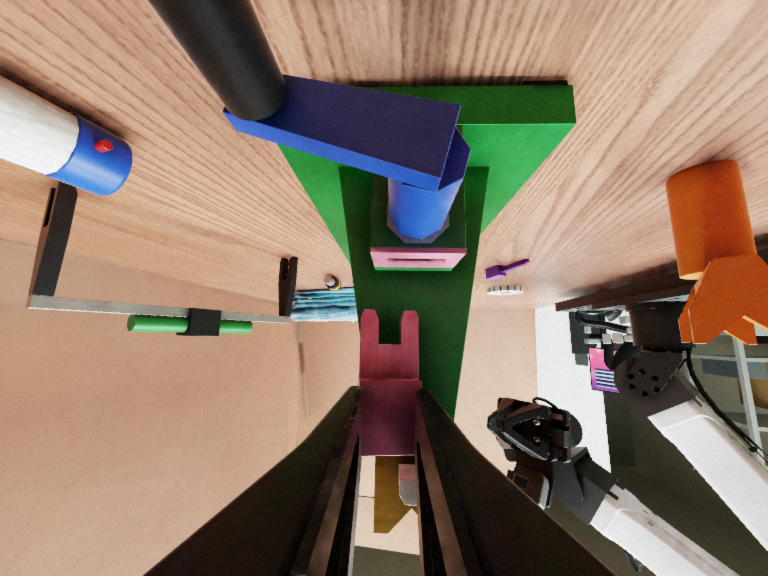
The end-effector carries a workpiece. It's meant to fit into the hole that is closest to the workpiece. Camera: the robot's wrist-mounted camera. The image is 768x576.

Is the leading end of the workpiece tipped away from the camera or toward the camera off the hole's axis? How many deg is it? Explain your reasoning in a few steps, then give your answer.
If it were straight, the workpiece would be seen about 85° from end-on
It's seen about 85° from end-on
Its back end leans 85 - 85 = 0°
Final answer: 0 degrees
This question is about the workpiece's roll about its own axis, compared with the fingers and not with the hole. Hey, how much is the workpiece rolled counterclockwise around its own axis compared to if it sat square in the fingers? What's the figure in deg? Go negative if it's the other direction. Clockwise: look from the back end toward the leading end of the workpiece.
-7
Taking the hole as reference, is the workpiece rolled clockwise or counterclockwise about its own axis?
clockwise
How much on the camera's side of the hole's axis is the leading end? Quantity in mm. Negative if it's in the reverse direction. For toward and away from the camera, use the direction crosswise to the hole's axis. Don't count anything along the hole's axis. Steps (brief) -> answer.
Leading end at (389, 310), hole at (415, 261)
Gap along the axis ≈ 18.4 mm
Pushed straight in, it lands at (390, 260)
Its miss has a component of 0.8 px toward the camera
Scale that way ≈ 0.71 px/mm
Offset = 0.8 / 0.71 = 1.1 mm
Final answer: 1.1
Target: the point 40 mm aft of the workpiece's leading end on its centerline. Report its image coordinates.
(387, 431)
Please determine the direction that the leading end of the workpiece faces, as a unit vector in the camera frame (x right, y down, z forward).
[0.02, -0.98, 0.17]
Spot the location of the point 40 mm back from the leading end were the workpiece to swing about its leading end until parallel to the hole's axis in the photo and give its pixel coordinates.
(387, 430)
